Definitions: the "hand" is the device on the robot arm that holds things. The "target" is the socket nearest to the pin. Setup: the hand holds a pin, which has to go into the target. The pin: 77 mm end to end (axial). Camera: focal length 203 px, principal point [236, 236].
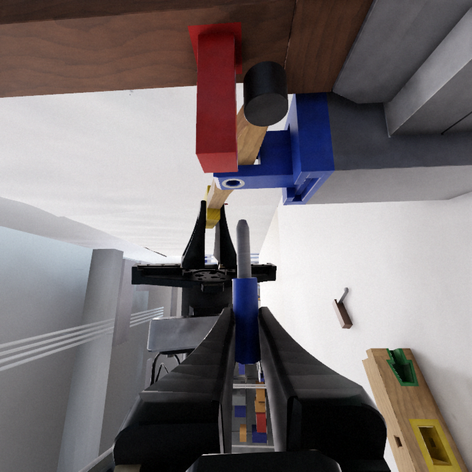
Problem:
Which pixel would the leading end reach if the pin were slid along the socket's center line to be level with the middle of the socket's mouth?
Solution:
[240, 179]

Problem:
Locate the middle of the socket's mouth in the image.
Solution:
[233, 183]

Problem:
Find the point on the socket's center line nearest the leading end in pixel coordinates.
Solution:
[234, 222]

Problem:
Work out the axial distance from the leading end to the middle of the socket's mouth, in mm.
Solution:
26.5

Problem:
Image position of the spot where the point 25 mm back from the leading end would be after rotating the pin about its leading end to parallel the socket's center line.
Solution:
[243, 261]

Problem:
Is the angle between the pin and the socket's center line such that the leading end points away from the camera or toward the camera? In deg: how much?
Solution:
0.3 degrees away

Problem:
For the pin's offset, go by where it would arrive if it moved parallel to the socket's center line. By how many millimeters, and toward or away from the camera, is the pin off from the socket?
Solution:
6.4 mm toward the camera.

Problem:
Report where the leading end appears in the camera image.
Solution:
[242, 220]

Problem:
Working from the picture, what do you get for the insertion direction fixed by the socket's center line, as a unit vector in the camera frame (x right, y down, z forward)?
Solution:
[-0.03, -0.99, 0.17]

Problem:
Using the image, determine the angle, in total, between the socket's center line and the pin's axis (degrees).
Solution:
0.3
